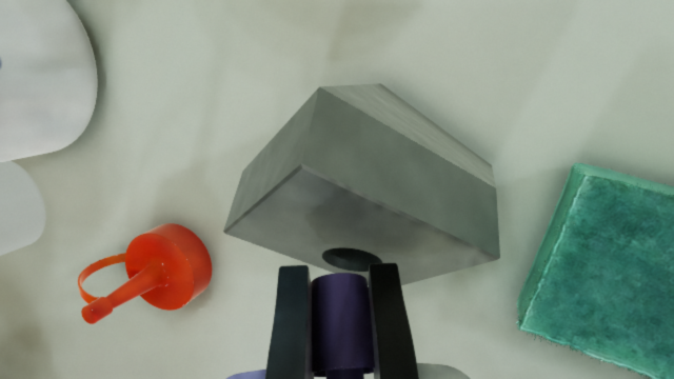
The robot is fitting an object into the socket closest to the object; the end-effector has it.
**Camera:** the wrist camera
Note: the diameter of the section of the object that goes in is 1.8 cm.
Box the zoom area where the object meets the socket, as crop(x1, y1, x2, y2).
crop(210, 89, 500, 379)
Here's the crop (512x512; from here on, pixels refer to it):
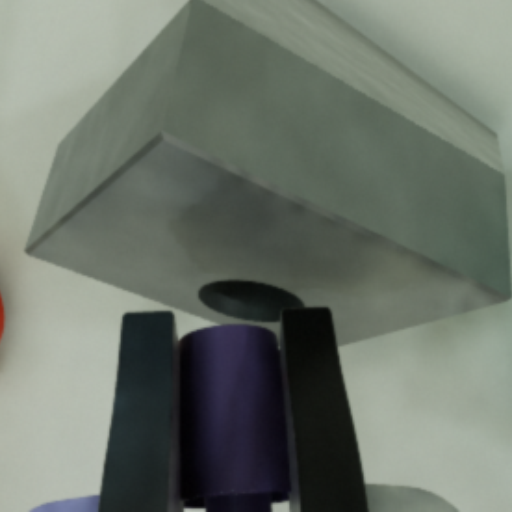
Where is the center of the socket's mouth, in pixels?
(251, 302)
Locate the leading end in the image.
(227, 339)
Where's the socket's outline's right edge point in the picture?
(304, 310)
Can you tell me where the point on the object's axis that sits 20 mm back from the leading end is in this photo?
(236, 478)
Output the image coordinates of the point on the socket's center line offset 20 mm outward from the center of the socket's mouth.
(234, 420)
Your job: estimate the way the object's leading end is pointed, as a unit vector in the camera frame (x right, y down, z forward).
[-0.06, -0.86, 0.50]
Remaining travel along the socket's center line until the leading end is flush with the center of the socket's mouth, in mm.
10.2 mm
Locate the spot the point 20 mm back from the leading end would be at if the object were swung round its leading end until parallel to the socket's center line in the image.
(206, 476)
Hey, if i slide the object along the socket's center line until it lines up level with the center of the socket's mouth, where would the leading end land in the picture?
(236, 278)
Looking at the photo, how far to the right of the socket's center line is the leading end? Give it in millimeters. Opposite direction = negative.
-3.0
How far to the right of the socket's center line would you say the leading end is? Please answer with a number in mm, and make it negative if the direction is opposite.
-3.0
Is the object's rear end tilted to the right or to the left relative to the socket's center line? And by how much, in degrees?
Right, 12.2 degrees
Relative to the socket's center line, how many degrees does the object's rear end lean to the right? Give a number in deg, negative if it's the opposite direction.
12.2
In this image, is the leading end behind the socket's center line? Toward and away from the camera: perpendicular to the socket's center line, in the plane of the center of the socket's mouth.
No
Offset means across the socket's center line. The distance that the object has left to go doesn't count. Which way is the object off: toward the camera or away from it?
Toward the camera, 9.4 mm.
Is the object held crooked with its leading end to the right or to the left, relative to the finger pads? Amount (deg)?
Left, 1.8 degrees
